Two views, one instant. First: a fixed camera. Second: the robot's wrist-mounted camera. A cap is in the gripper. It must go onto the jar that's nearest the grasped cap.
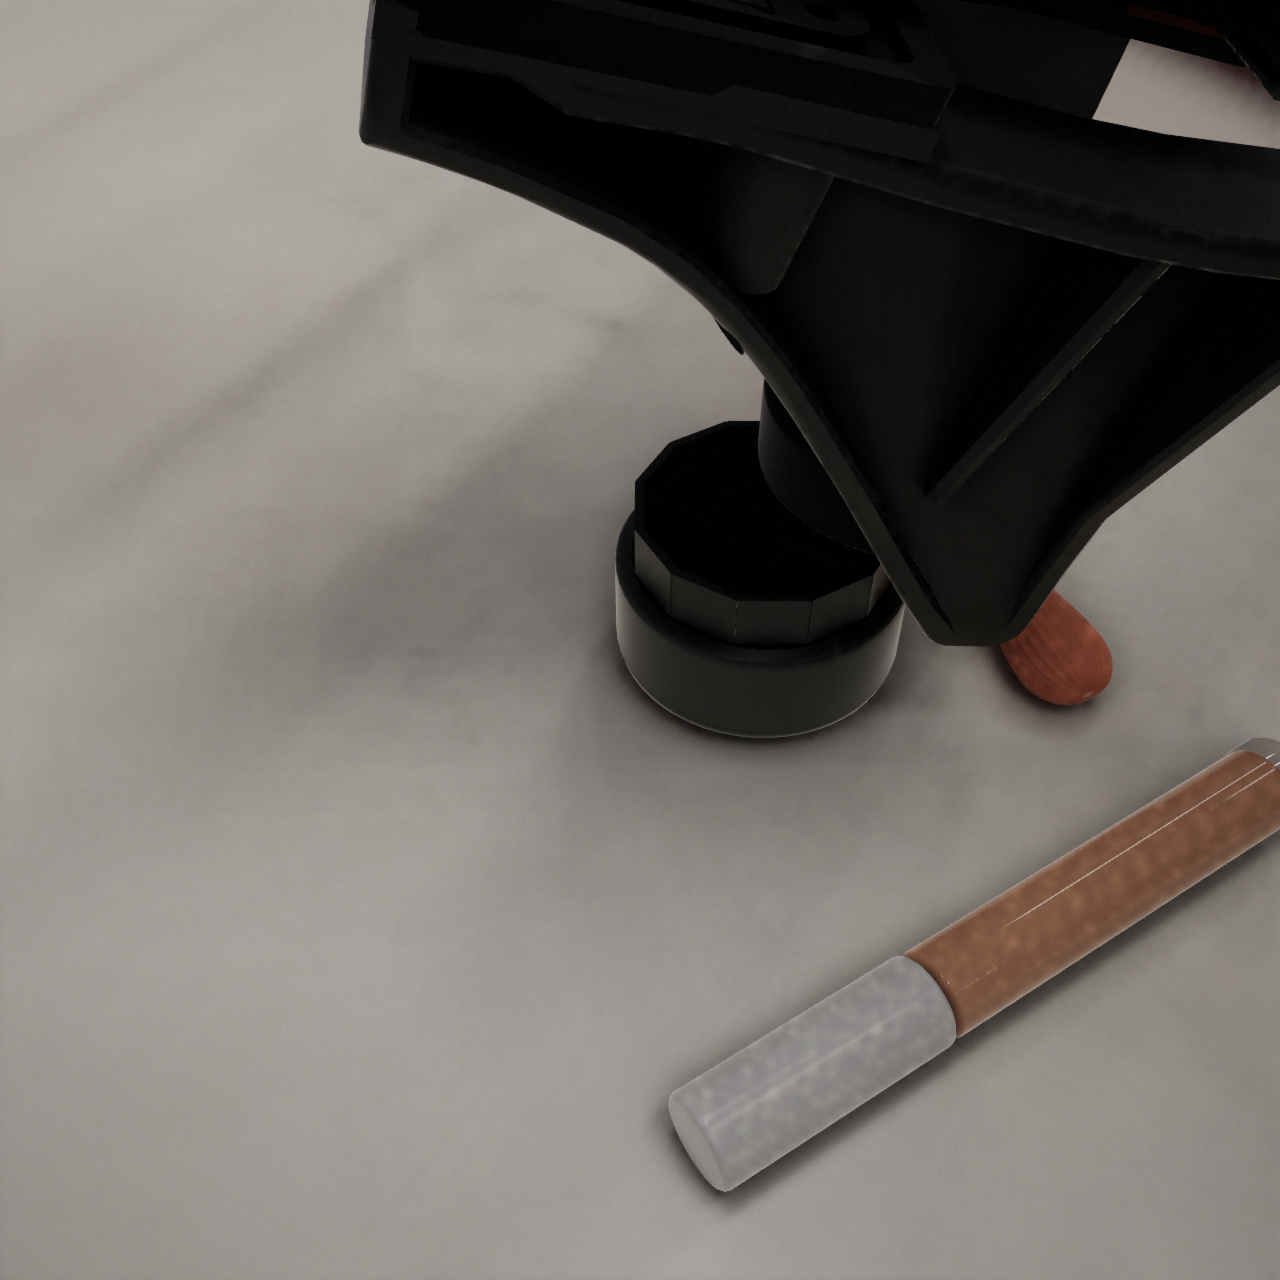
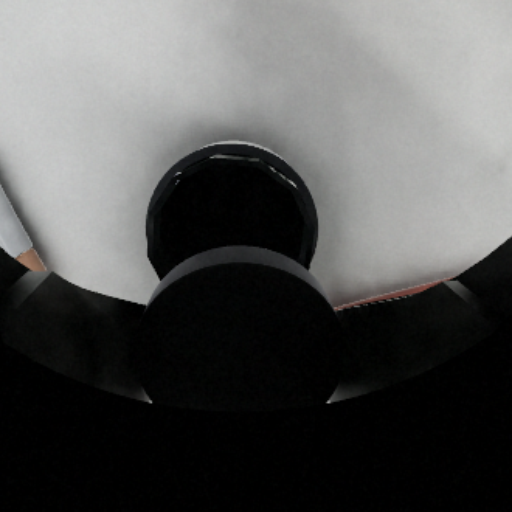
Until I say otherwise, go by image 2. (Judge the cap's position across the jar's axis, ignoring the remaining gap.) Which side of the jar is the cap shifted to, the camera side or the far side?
The far side, 22.1 mm.
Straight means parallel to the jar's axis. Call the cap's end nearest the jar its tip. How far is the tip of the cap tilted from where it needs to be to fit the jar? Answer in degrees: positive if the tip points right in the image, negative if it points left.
-1.6°
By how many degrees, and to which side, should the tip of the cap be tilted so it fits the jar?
1.6° to the right
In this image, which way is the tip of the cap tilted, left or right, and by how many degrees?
Left, 1.6 degrees
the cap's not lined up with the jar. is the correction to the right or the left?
to the left
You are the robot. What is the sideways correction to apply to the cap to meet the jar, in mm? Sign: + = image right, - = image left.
-4.3 mm
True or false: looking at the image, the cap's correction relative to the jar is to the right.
False
